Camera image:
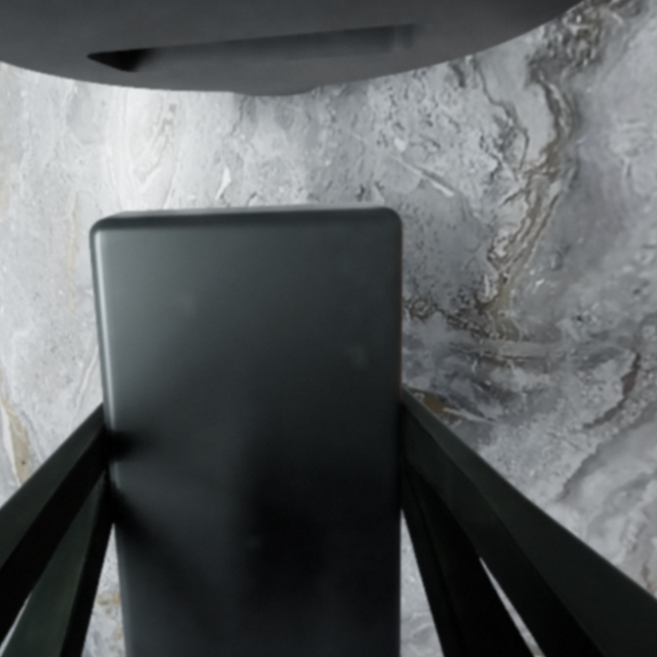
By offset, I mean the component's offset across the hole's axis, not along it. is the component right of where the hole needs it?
no
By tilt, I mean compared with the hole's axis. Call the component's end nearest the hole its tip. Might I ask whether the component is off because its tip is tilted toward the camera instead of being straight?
No
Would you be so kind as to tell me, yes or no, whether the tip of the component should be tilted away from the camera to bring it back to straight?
No
